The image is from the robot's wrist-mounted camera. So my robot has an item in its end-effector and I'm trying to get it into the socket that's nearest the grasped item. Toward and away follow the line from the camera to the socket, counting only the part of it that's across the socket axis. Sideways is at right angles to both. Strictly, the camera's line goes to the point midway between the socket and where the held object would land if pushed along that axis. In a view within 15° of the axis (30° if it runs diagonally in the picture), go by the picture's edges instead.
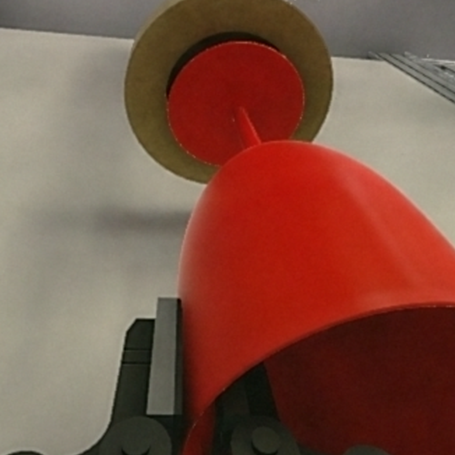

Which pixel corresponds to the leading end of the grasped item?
(236, 107)

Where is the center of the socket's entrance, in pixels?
(231, 96)

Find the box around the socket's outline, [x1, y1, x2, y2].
[165, 31, 295, 153]

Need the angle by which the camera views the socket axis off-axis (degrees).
23 degrees

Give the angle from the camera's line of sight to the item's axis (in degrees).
28 degrees

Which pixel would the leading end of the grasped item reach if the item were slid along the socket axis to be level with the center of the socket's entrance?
(232, 96)

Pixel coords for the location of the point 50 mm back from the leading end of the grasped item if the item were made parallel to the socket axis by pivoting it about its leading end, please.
(253, 150)

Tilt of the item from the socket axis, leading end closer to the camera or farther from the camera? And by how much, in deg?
Closer, 3 degrees

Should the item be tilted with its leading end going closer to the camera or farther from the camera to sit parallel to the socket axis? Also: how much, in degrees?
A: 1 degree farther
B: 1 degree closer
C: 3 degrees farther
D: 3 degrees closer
C
